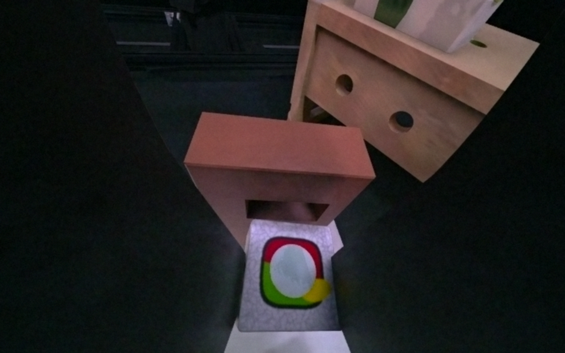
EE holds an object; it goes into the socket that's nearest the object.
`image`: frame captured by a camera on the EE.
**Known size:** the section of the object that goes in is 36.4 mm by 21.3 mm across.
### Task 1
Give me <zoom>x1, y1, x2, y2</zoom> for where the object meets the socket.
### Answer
<zoom>210, 123, 440, 353</zoom>
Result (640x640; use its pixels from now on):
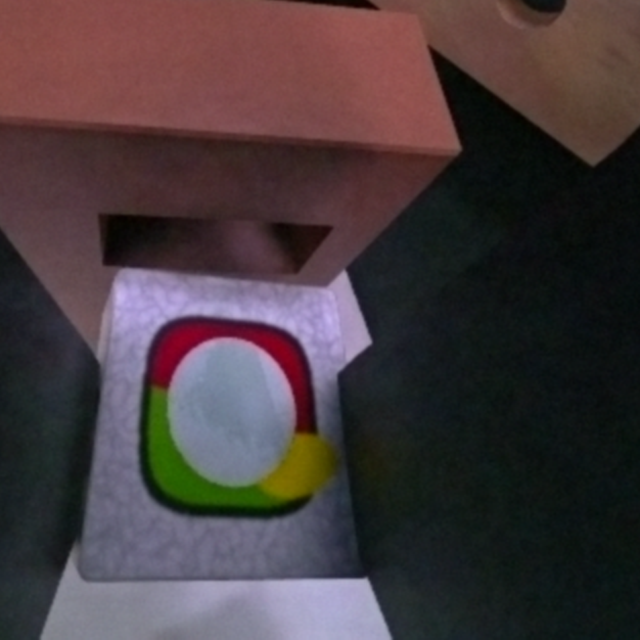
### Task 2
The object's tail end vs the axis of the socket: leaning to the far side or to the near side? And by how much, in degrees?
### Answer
1 deg to the near side
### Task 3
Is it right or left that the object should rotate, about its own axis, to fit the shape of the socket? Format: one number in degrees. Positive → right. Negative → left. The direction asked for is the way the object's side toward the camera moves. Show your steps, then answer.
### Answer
Across its leading end, its midline runs from (109, 288) to (309, 307)
Matched to the socket, that would run from (109, 292) to (314, 303)
So it's rolled about 7° right
Answer: -7
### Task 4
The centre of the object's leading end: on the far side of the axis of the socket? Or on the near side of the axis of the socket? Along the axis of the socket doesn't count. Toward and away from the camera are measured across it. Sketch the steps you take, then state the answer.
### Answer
Leading end at (213, 298), socket at (209, 247)
Gap along the axis ≈ 7.9 mm
Pushed straight in, it lands at (213, 255)
Its miss has a component of 7.6 px to the far side
Scale that way ≈ 2.17 px/mm
Offset = 7.6 / 2.17 = 3.5 mm
Answer: far side
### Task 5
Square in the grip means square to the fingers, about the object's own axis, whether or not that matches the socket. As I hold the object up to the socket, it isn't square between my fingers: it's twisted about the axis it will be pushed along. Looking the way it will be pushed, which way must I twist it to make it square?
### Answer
Counterclockwise
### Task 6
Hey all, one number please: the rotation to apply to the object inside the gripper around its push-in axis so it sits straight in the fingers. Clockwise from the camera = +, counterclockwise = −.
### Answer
-13°
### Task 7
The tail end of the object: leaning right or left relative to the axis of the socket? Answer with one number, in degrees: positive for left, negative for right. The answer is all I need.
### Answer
+1
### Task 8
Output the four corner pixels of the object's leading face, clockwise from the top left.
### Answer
(117, 265), (336, 287), (287, 323), (103, 307)
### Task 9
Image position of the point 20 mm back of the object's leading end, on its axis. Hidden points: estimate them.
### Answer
(214, 427)
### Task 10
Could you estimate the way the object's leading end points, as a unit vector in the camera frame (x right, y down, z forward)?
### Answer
[0.01, -0.83, 0.56]
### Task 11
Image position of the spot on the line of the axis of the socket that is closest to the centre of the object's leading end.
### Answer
(209, 291)
